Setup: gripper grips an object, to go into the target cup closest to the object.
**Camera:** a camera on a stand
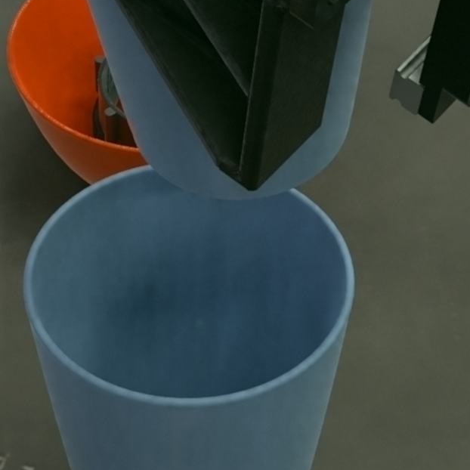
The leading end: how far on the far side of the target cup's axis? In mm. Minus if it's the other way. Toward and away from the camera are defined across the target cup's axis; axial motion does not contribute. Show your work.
Leading end at x=240, y=115, target cup at x=189, y=274
Gap along the axis ≈ 38.5 mm
Pushed straight in, it lands at x=238, y=221
Its miss has a component of 52.6 px farther from the camera
Scale that way ≈ 2.75 px/mm
Offset = 52.6 / 2.75 = 19.1 mm
Answer: 19.1
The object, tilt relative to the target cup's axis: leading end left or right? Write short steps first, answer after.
Leading end at x=240, y=115
10 mm back along its center line: x=239, y=88
If it were straight, that would be at x=241, y=85
The difference has a component of 2.4 px left
At about 4.03 px/mm, that's 2.4 / 4.03 = 0.6 mm
Its rear end leans asin(0.6 / 10) = 3° that way, so its leading end points right
Answer: right
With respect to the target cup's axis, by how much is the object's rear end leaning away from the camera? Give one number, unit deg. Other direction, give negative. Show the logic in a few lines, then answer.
Leading end at x=240, y=115
10 mm back along its center line: x=239, y=88
If it were straight, that would be at x=241, y=85
The difference has a component of 3.3 px closer to the camera
At about 2.68 px/mm, that's 3.3 / 2.68 = 1.2 mm
Its rear end leans asin(1.2 / 10) = 7° that way, so its leading end points farther from the camera
Answer: -7
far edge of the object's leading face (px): x=239, y=34
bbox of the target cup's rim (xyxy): [34, 164, 343, 395]
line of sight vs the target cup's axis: 43°
